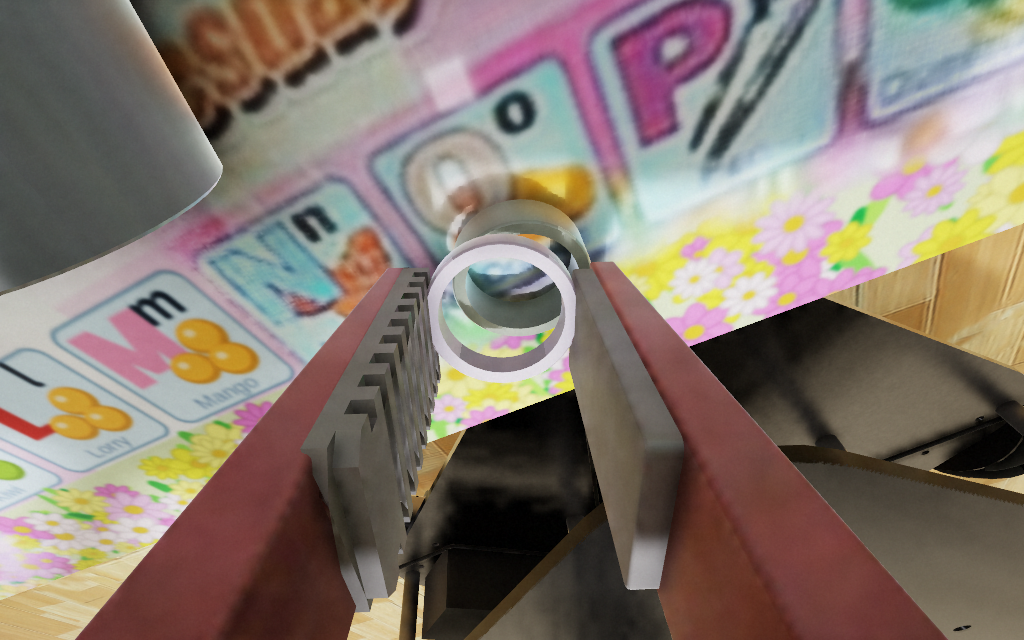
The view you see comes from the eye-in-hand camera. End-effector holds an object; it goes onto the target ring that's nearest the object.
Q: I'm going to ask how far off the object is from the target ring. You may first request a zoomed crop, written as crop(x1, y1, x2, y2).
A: crop(290, 150, 660, 520)
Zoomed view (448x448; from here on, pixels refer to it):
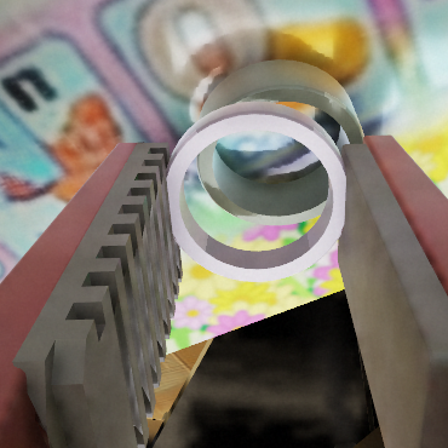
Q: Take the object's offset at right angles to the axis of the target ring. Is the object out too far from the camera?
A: No
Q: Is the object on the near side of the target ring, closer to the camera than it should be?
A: Yes
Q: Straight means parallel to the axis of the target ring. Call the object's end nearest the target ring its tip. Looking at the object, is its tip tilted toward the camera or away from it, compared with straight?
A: away
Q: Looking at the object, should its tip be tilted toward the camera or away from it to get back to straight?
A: toward
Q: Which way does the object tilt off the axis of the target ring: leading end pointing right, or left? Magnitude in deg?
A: Right, 2°
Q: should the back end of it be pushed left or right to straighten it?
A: right
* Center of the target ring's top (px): (282,163)
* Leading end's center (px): (256,188)
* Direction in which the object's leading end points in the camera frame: [-0.02, -0.43, 0.90]
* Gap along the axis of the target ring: 0.0059 m
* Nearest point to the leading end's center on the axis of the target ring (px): (286,188)
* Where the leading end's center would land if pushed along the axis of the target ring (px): (254,163)
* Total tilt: 14°
